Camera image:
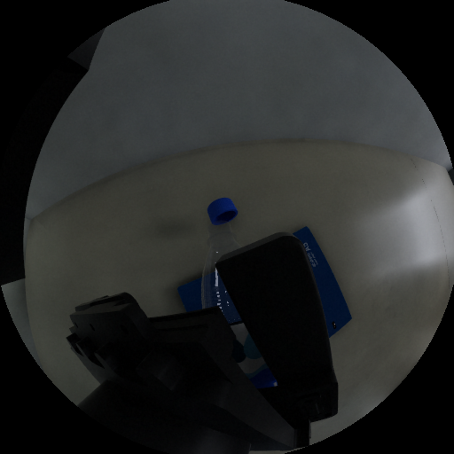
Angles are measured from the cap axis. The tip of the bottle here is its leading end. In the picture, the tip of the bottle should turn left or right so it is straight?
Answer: left

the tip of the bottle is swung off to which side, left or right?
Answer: right

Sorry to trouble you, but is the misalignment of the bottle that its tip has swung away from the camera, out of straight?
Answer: Yes

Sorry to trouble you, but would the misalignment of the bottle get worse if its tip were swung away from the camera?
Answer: Yes

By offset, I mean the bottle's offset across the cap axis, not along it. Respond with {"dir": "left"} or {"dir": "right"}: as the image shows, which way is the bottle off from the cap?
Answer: {"dir": "left"}

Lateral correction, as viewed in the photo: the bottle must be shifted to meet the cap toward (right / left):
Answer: Right
